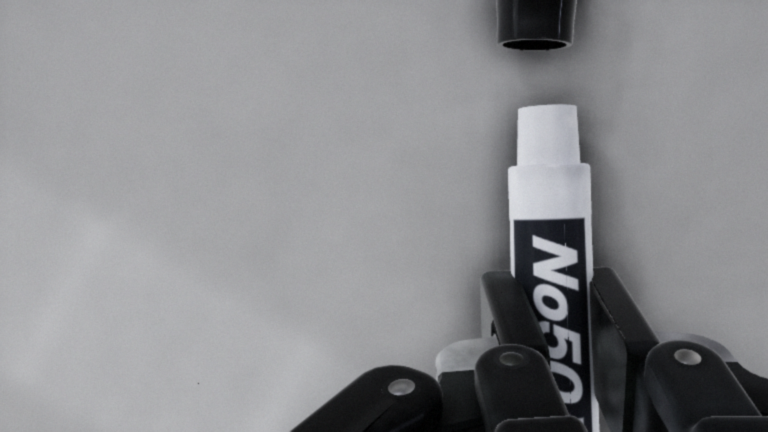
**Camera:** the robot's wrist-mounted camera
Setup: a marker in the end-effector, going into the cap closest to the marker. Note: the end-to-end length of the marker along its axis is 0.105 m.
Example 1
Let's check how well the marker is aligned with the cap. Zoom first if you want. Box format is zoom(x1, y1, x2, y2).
zoom(360, 0, 680, 320)
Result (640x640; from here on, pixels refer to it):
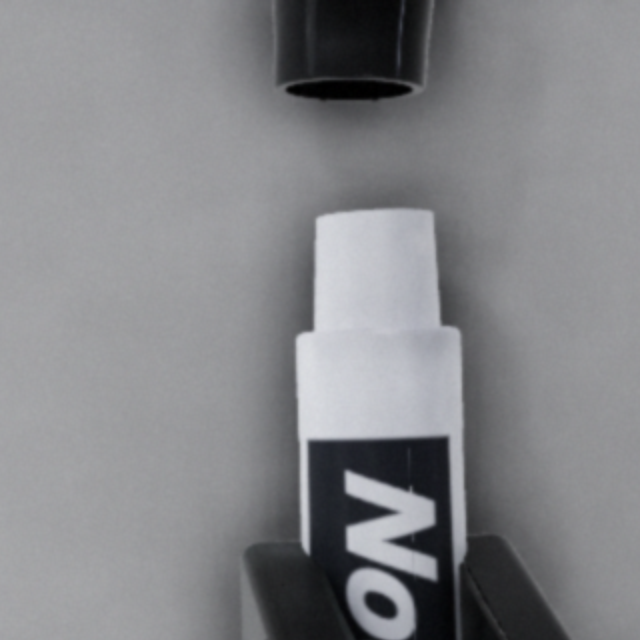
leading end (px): (373, 216)
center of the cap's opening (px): (348, 90)
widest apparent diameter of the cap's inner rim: 129 px
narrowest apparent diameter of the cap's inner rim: 21 px
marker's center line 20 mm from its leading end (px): (379, 406)
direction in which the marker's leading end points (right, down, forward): [-0.03, -1.00, -0.02]
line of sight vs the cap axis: 80.6°
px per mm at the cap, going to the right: 9.7
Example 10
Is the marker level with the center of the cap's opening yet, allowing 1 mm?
no
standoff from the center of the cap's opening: 13.1 mm
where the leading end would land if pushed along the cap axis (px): (379, 90)
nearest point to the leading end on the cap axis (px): (343, 215)
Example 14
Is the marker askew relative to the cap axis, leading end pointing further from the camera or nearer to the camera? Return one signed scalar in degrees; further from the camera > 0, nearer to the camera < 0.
1.4
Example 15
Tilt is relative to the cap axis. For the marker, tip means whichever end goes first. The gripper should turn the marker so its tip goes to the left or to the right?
So the tip goes to the right.
